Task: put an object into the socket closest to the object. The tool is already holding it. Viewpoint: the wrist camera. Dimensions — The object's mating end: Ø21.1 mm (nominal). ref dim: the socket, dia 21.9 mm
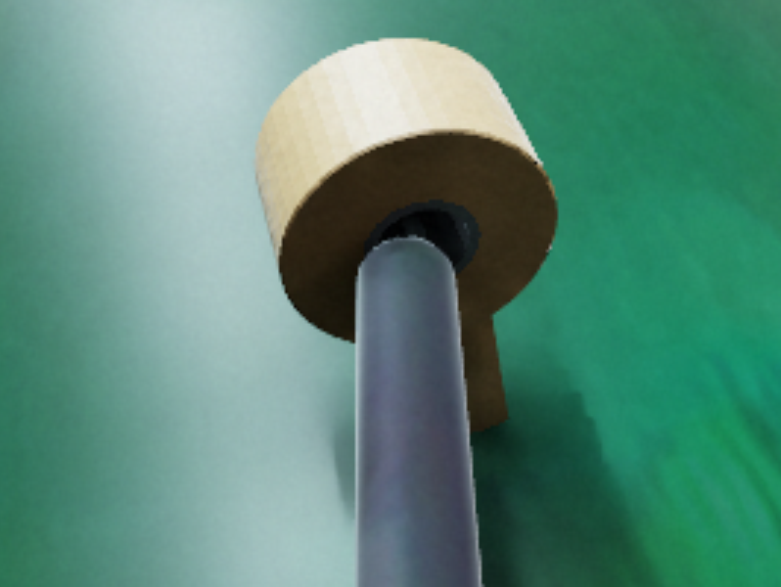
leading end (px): (405, 267)
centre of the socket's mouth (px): (422, 247)
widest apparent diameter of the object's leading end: 86 px
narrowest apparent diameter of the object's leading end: 67 px
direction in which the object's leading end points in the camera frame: [-0.03, -0.72, 0.70]
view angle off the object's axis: 38°
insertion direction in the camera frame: [-0.25, -0.75, 0.61]
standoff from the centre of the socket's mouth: 5 mm
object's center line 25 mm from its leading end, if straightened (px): (434, 348)
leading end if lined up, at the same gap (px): (427, 262)
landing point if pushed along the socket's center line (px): (400, 252)

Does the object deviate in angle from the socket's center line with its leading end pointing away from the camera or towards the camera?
away

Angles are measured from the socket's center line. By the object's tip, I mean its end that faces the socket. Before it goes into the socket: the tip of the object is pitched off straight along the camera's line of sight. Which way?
Away from the lens

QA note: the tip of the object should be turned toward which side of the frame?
Left

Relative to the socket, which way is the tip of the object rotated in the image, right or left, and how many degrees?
Right, 11 degrees
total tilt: 14°
